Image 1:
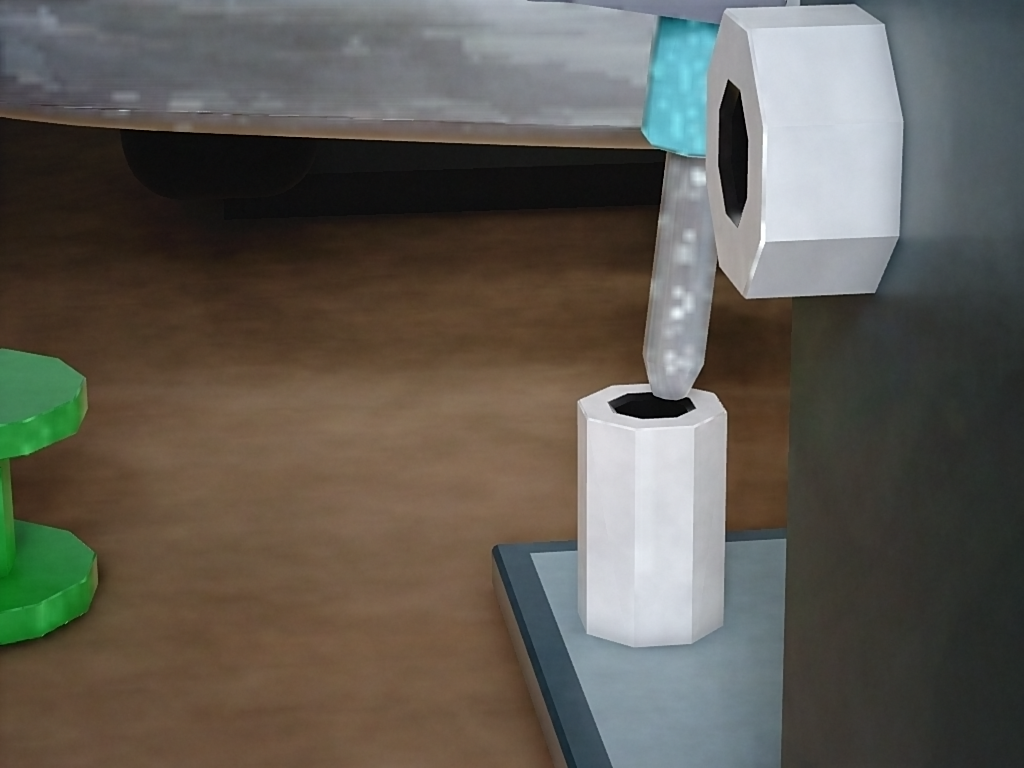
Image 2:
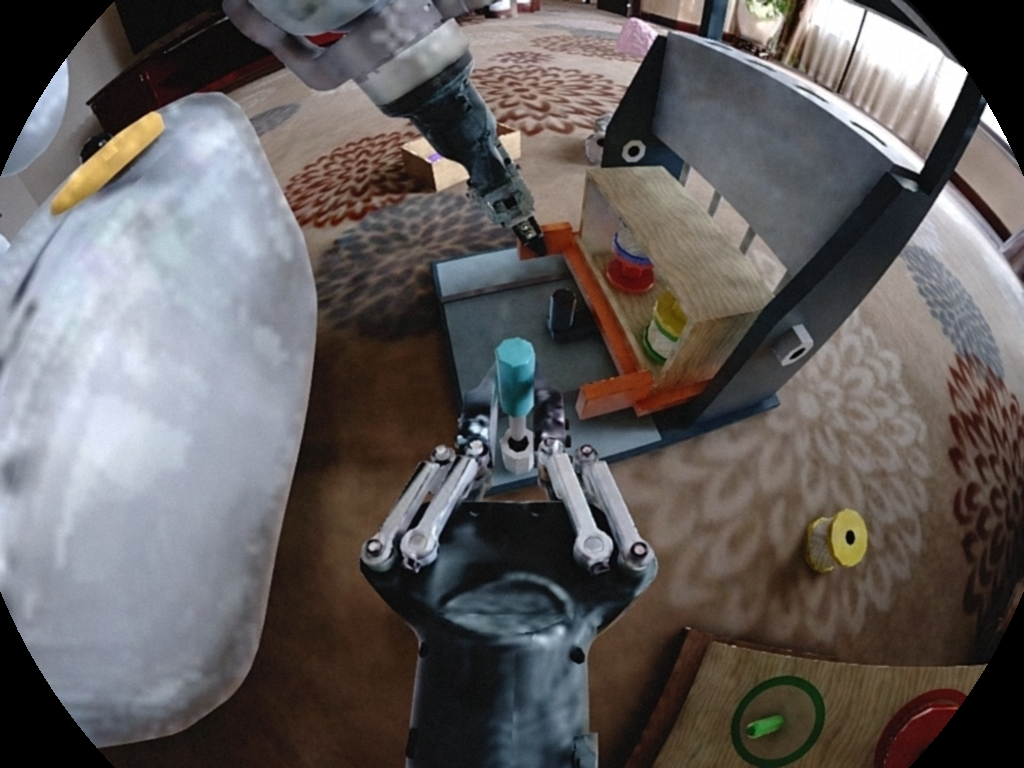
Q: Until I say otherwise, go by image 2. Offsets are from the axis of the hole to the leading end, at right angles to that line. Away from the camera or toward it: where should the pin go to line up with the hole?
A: Toward it
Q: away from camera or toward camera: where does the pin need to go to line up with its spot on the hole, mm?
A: toward camera, 2.6 mm
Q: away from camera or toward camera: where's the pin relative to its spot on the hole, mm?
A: away from camera, 2.6 mm
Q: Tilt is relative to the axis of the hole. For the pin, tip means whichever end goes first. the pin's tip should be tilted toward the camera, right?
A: no
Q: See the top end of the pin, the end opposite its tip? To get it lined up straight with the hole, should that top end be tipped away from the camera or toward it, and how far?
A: Toward the camera, 6 degrees.
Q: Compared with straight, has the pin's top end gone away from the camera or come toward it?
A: Away
